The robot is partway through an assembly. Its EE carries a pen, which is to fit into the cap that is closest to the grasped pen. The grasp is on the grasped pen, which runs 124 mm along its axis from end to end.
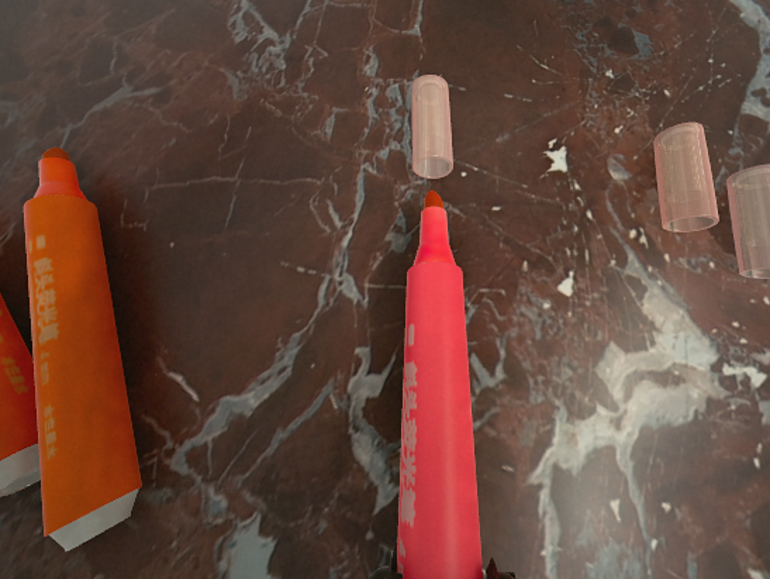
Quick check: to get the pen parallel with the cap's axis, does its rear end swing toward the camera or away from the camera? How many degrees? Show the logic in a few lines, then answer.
If it were straight, the pen would be seen about 62° from end-on
It's seen about 52° from end-on
Its rear end leans 62 - 52 = 10° toward the camera, so its leading end points away from the camera
So: Away, 10°
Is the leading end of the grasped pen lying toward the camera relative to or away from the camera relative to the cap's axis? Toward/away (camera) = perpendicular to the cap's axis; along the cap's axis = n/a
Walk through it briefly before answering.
Leading end at (433, 194), cap at (432, 168)
Gap along the axis ≈ 15.0 mm
Pushed straight in, it lands at (431, 153)
Its miss has a component of 14.1 px toward the camera
Scale that way ≈ 1.74 px/mm
Offset = 14.1 / 1.74 = 8.1 mm
So: Toward
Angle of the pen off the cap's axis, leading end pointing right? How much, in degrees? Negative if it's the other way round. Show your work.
Leading end at (433, 194)
50 mm back along its center line: (436, 368)
If it were straight, that would be at (439, 368)
The difference has a component of 3.2 px left
At about 4.1 px/mm, that's 3.2 / 4.1 = 0.8 mm
Its rear end leans asin(0.8 / 50) = 1° that way, so its leading end points right
So: 1
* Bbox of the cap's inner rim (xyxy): [417, 158, 448, 176]
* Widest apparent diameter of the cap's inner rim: 32 px
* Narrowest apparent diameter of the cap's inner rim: 18 px
